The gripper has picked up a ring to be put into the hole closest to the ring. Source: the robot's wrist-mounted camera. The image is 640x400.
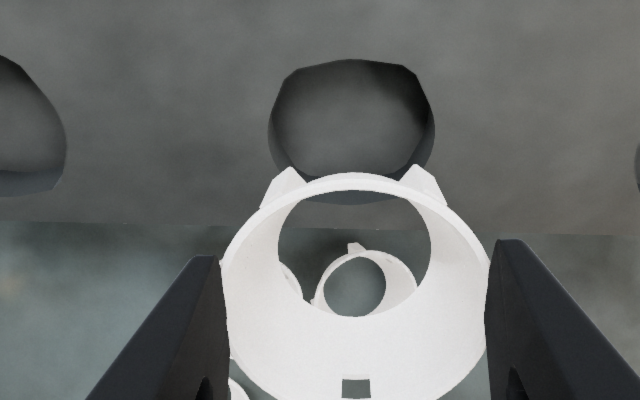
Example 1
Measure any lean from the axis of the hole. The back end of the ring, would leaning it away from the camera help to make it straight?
Yes
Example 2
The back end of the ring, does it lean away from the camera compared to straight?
No
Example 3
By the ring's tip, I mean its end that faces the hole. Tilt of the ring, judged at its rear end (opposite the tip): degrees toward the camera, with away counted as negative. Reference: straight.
13°
